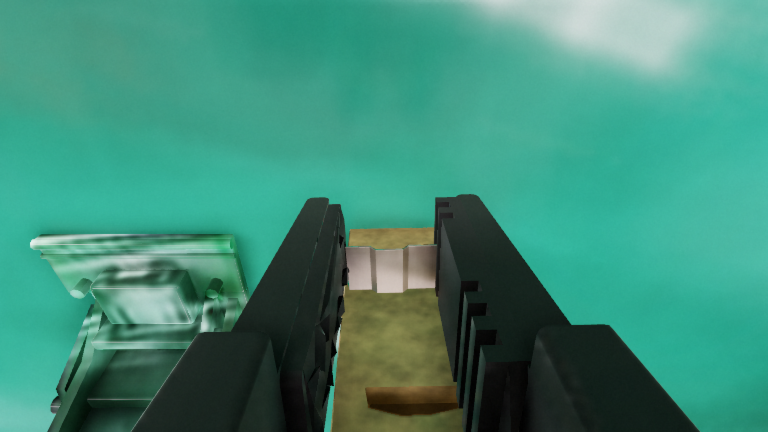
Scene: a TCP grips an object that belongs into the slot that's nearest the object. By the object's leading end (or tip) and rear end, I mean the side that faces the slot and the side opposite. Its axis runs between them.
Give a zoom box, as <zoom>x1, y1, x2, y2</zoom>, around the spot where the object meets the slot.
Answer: <zoom>260, 142, 550, 432</zoom>
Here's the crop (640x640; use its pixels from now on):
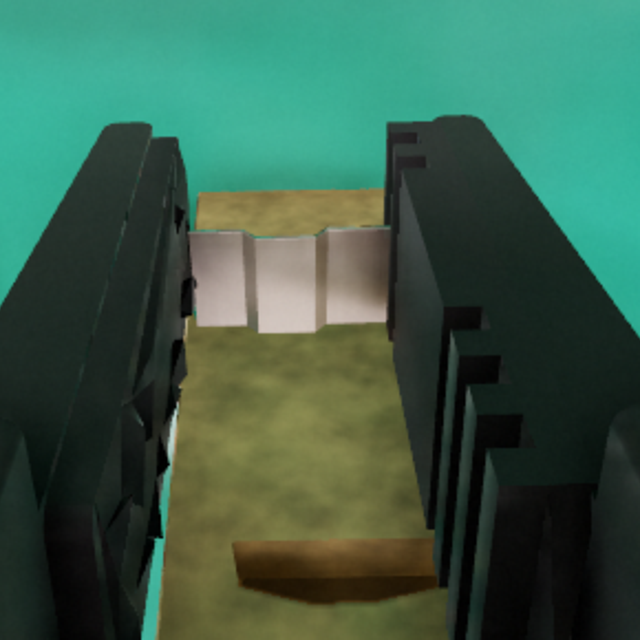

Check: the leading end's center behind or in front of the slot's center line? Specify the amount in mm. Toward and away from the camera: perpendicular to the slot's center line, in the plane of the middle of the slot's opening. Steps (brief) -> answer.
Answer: Leading end at [295, 318], slot at [348, 570]
Gap along the axis ≈ 17.7 mm
Pushed straight in, it lands at [296, 449]
Its miss has a component of 117.5 px away from the viewer
Scale that way ≈ 10.09 px/mm
Offset = 117.5 / 10.09 = 11.6 mm
Answer: behind, 11.6 mm

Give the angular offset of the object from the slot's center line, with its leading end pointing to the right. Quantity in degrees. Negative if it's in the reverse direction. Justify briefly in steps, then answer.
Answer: Leading end at [295, 318]
10 mm back along its center line: [294, 226]
If it were straight, that would be at [295, 226]
The difference has a component of 0.3 px to the left
At about 13.07 px/mm, that's 0.3 / 13.07 = 0.0 mm
Its rear end leans asin(0.0 / 10) = 0° that way
Answer: 0

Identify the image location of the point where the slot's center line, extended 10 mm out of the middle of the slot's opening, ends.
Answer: [352, 500]

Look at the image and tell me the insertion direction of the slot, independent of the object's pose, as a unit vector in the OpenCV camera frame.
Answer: [0.02, 0.81, 0.59]

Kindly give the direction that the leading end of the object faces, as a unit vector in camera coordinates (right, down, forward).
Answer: [0.02, 0.81, 0.59]

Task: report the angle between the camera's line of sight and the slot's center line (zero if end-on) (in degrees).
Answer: 29 deg
